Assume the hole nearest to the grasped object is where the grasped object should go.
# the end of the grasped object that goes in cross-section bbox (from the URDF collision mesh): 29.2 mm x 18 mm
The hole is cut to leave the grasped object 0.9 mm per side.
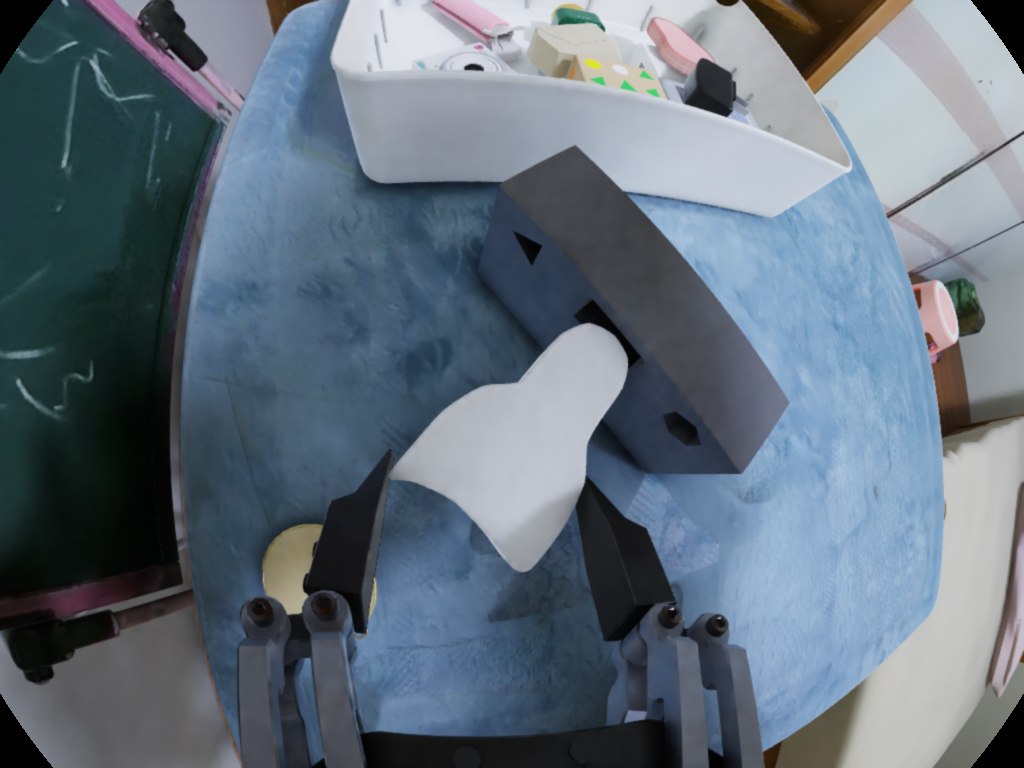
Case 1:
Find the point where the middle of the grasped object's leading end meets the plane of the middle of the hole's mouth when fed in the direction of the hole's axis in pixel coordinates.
(608, 337)
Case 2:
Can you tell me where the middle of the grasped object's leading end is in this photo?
(604, 341)
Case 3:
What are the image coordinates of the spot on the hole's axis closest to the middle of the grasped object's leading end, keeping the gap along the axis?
(603, 341)
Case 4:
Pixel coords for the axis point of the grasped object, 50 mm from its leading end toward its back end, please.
(521, 442)
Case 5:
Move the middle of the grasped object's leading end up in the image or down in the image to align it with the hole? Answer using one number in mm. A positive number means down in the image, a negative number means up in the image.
-0.2
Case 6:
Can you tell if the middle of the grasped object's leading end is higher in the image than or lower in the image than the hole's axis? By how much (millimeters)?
lower, 0.2 mm
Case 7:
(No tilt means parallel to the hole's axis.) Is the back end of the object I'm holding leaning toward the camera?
Yes.
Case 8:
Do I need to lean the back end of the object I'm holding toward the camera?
No.
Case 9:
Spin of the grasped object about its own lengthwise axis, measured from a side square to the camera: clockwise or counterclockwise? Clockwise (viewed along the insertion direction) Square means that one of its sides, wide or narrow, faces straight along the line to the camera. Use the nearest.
clockwise
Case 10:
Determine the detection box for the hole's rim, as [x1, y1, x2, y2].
[573, 296, 646, 374]
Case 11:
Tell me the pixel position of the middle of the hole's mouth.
(608, 337)
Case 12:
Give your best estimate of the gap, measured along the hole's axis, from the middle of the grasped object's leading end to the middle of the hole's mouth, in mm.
2.5 mm
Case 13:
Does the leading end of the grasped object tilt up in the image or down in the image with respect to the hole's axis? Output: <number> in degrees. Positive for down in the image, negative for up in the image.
-8
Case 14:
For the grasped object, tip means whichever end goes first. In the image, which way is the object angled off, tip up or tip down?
Tip up
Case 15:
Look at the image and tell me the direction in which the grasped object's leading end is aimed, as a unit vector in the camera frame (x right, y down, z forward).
[0.63, -0.72, 0.30]
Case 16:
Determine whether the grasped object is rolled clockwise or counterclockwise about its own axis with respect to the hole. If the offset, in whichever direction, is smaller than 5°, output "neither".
neither
